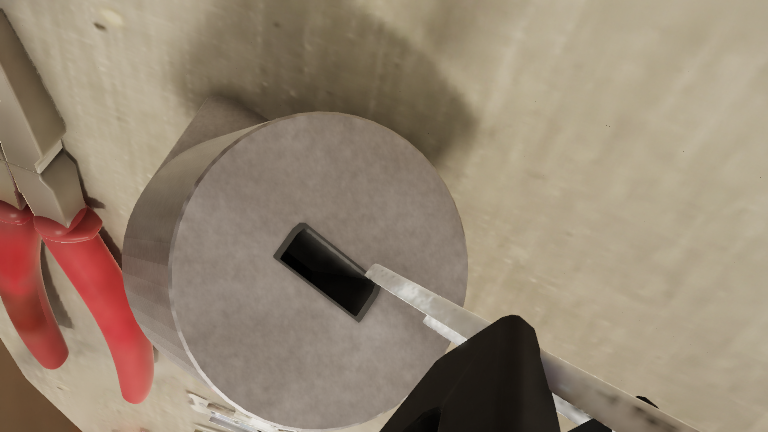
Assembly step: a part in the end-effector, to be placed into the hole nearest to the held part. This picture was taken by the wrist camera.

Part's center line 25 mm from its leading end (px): [433, 312]

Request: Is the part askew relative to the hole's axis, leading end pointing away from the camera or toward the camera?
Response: Away

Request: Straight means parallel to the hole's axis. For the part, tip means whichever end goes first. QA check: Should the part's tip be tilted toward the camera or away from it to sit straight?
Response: The tip should be tilted 11.2° toward the camera.
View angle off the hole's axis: 21.5°
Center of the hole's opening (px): [330, 271]
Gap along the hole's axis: 11.8 mm
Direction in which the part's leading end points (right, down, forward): [-0.22, -0.06, 0.97]
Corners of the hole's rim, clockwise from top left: [303, 224], [378, 283], [355, 317], [279, 258]

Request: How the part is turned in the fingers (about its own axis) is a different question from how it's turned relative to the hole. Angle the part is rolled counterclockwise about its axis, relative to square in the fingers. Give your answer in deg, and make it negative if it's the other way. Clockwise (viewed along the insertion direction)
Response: 1.1
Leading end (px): [399, 292]
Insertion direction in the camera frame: [-0.42, 0.00, 0.91]

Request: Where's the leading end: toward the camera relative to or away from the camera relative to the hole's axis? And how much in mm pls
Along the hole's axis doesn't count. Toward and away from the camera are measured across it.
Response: 11.1 mm away
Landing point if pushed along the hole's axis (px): [376, 288]
